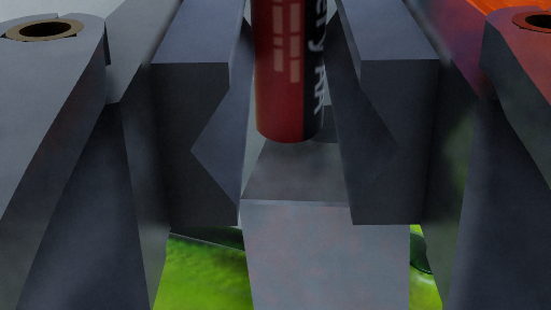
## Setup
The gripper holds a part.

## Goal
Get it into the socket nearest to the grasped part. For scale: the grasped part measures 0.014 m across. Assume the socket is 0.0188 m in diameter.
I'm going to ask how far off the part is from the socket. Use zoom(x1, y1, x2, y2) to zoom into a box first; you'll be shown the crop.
zoom(170, 0, 450, 280)
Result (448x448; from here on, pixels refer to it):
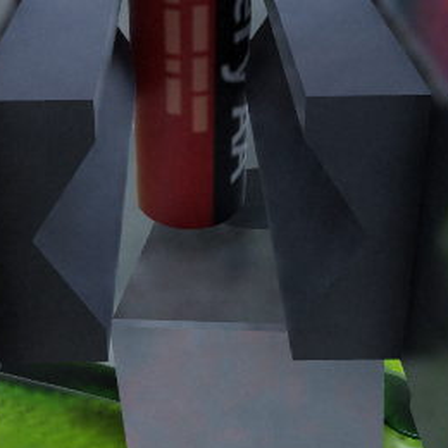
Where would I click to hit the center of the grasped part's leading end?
(190,209)
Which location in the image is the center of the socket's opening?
(267,196)
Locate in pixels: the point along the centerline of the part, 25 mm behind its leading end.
(189,29)
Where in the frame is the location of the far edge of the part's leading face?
(190,181)
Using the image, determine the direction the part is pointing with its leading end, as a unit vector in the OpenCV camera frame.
[0.02, 0.81, 0.58]
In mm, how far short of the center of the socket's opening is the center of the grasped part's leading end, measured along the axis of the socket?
1.6 mm
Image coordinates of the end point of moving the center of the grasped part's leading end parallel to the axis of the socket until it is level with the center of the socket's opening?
(191,219)
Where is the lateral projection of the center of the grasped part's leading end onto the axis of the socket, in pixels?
(267,185)
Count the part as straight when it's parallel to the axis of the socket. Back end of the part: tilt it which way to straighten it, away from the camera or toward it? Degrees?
Away from the camera, 6°
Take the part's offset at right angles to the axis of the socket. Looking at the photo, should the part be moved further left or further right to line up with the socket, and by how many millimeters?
Further right, 10.4 mm
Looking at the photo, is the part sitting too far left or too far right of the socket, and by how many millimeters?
Too far left, 10.4 mm
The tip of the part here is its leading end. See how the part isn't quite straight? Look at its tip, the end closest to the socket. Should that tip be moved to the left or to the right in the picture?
Right
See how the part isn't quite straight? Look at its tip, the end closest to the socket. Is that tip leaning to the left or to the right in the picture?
Left
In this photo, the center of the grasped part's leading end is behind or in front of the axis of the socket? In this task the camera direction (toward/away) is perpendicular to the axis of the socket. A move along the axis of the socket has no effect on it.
In front
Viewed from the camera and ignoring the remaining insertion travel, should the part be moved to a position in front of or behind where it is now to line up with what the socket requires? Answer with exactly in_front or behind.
behind
